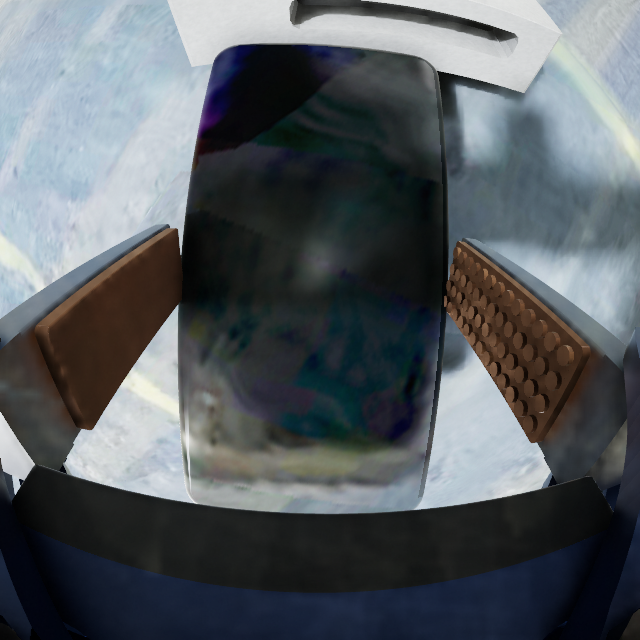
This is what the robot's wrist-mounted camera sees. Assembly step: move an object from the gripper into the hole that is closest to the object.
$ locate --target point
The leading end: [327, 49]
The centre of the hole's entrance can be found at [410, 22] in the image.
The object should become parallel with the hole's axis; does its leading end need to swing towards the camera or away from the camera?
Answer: Away

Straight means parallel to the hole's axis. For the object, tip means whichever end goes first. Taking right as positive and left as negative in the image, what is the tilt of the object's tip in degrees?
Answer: 3.0°

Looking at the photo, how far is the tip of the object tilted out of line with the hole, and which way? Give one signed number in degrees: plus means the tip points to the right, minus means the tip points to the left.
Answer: 3.0°

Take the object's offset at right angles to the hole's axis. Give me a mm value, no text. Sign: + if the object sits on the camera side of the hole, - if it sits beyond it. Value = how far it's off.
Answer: -7.3

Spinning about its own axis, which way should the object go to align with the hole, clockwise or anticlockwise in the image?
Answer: It should go anticlockwise.

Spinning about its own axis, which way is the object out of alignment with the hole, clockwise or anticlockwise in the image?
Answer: It's out clockwise.
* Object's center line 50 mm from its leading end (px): [320, 170]
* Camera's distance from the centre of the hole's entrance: 13.0 cm
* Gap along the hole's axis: 5.4 mm
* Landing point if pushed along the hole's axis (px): [327, 42]
